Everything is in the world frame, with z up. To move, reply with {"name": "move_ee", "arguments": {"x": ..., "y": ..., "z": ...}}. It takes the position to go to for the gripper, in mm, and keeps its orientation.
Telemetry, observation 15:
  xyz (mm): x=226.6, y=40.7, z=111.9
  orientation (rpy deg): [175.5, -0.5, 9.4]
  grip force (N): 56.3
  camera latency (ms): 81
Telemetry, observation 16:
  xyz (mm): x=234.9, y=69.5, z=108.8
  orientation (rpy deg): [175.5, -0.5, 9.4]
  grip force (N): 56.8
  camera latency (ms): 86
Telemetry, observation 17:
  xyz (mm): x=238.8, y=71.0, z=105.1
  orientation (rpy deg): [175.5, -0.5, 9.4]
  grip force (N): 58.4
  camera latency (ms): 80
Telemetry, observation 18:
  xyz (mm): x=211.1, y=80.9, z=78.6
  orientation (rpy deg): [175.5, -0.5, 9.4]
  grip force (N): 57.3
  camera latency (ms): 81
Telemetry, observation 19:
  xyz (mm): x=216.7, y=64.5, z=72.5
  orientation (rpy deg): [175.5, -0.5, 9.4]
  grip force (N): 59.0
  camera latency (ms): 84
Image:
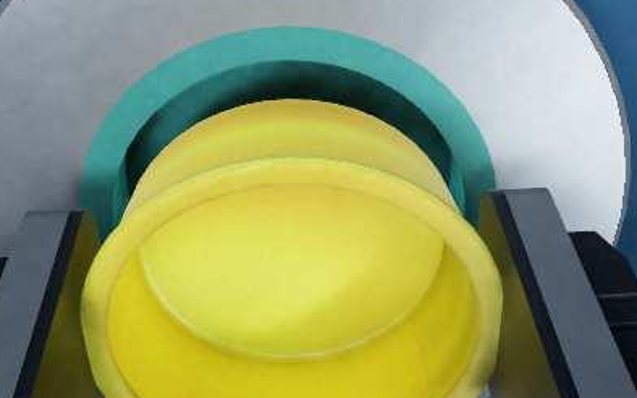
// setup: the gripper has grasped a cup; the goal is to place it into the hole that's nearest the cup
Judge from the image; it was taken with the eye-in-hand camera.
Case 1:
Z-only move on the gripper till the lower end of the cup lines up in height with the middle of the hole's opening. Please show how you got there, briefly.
Now at x=216.7, y=64.5, z=72.5
Move by x=0.0, y=0.0, z=-4.1
x: 216.7 + 0.0 = 216.7
y: 64.5 + 0.0 = 64.5
z: 72.5 - 4.1 = 68.4
Answer: {"name": "move_ee", "arguments": {"x": 216.7, "y": 64.5, "z": 68.4}}
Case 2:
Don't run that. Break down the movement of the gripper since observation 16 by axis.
x=-18.2, y=-5.0, z=-36.3
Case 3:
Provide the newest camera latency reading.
84 ms
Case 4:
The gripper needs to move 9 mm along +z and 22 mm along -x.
{"name": "move_ee", "arguments": {"x": 194.7, "y": 64.5, "z": 81.5}}
